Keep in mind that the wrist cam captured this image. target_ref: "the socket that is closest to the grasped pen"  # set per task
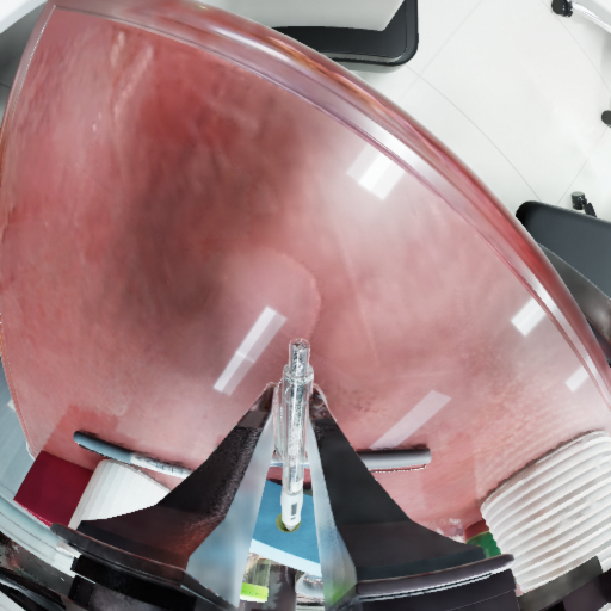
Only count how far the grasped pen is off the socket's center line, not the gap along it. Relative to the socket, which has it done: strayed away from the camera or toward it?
toward
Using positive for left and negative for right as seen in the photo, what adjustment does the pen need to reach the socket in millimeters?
+1.8 mm
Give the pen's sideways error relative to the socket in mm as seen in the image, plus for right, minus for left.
+1.8 mm
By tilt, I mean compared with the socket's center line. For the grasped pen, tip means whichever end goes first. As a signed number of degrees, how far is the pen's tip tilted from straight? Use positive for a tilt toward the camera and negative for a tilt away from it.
+4°
